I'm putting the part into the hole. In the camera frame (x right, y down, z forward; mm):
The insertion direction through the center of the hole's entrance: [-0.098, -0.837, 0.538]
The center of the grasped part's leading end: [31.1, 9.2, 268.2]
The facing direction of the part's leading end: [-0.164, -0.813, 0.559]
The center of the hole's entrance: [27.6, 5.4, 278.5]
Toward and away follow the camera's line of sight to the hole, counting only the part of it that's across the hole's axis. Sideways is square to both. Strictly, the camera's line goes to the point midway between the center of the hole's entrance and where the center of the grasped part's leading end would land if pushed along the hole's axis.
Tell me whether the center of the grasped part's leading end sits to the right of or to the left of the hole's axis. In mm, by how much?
right, 3.8 mm

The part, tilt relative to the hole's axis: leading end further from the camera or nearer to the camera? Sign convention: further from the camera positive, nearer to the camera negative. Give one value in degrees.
1

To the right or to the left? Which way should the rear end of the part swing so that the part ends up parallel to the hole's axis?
left

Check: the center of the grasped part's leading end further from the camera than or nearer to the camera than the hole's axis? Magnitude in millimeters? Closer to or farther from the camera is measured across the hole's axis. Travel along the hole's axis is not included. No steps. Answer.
nearer, 6.0 mm
